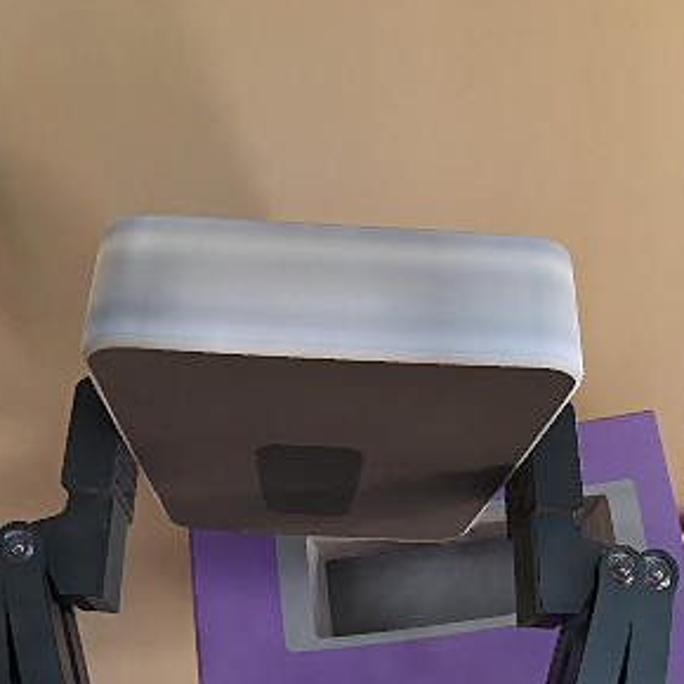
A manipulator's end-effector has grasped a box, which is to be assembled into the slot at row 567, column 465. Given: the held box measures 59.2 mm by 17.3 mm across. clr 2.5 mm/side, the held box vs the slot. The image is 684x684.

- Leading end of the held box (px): (318, 496)
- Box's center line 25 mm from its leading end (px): (321, 459)
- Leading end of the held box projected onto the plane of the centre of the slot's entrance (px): (321, 502)

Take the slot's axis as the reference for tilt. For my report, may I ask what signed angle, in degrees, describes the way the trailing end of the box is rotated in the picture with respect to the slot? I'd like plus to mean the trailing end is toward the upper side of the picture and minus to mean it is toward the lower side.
+3°

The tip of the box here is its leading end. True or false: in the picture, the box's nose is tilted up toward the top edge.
False

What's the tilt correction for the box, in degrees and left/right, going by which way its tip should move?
8° right

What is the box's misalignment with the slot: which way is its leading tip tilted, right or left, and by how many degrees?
Left, 8 degrees

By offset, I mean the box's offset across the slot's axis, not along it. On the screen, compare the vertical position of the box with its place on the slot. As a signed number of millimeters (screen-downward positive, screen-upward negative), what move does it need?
+14 mm

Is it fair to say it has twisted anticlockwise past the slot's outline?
No
